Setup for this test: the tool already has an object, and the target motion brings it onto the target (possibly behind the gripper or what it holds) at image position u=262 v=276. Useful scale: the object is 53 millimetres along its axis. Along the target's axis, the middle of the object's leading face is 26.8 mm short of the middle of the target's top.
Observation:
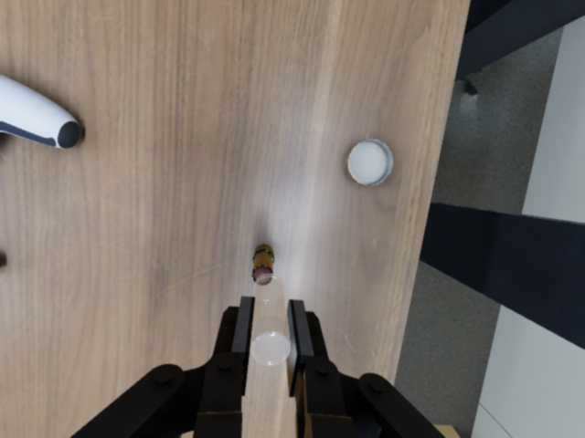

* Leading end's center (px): (269, 287)
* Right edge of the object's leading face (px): (284, 287)
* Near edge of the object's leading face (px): (269, 273)
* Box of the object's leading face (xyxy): [253, 273, 284, 300]
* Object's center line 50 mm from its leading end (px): (270, 345)
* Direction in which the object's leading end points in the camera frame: [-0.09, -0.28, 0.96]
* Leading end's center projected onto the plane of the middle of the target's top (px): (269, 272)
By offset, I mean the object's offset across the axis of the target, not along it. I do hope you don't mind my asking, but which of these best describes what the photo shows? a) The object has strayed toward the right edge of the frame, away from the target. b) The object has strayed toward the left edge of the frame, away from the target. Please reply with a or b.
a
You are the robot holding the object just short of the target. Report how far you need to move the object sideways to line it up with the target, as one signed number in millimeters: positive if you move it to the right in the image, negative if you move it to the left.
-4.4 mm
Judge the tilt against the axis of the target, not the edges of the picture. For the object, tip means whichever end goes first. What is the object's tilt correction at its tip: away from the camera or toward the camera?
The tip needs 8.0° away from the camera.
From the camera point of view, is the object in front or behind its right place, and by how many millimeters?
In front, 2.9 mm
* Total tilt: 8.1 degrees
